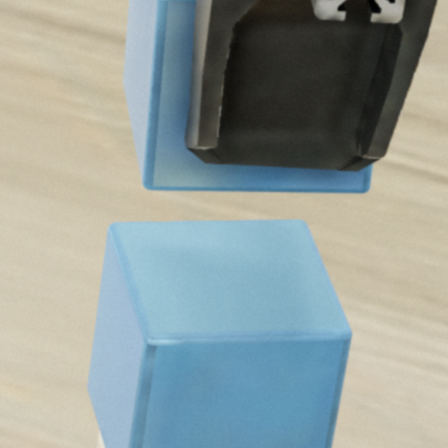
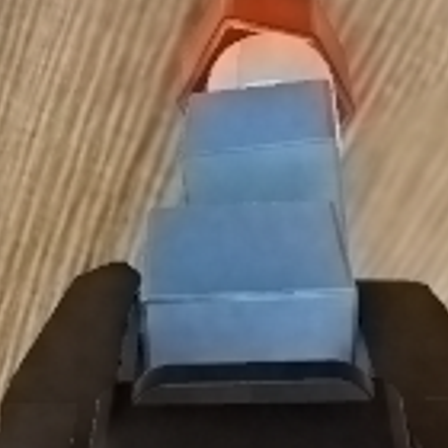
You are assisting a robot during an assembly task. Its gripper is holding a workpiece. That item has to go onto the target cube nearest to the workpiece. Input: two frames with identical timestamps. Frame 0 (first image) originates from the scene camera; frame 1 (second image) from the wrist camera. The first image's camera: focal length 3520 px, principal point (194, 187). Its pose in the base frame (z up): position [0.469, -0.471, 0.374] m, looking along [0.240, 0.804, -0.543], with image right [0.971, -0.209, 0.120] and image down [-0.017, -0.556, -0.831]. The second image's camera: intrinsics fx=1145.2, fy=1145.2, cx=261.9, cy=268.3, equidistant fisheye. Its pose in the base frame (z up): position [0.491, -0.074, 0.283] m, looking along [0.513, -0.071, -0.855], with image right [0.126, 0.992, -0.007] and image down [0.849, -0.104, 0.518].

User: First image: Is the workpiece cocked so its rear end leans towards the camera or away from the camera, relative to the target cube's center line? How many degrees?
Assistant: Away, 2.8°

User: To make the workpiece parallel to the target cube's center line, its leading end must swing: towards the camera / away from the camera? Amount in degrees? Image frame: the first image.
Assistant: Away, 2.8°

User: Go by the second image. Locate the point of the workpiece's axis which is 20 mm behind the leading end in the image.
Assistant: (249, 352)

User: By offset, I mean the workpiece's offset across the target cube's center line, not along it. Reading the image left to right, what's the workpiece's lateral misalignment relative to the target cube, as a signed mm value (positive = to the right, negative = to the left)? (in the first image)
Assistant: -1 mm

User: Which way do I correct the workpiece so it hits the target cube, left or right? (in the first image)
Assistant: right

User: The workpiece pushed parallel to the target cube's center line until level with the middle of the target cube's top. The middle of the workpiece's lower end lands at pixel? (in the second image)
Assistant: (247, 211)

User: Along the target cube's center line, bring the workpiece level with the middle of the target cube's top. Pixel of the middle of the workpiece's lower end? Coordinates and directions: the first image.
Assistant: (220, 289)

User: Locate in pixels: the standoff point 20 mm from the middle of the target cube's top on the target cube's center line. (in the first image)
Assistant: (247, 154)

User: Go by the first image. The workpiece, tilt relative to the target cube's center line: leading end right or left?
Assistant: Right

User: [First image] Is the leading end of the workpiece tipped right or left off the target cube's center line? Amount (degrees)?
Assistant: Right, 2.8°

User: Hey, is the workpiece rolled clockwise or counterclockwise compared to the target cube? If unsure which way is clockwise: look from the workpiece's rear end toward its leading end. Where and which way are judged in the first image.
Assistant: Clockwise

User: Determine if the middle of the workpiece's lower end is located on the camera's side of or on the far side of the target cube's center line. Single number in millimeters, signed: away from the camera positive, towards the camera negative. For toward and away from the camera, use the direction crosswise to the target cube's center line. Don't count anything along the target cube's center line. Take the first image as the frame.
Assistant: -4

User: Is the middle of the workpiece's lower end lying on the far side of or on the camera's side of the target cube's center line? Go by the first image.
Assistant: Camera's side

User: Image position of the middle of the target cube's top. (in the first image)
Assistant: (229, 275)

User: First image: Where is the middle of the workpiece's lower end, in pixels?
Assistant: (243, 138)

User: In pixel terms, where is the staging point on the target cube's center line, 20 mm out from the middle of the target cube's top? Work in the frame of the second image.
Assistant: (266, 277)

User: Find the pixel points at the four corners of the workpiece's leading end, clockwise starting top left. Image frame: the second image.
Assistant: (147, 204), (338, 197), (334, 358), (158, 365)

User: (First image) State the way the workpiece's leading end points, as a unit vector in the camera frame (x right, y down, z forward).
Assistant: [-0.08, 0.86, 0.50]

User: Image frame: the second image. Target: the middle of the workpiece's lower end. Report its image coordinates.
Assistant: (244, 284)

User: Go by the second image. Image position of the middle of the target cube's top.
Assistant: (267, 219)

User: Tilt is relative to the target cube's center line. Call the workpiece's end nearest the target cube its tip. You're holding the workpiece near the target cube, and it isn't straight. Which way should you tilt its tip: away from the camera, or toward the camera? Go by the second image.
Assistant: toward
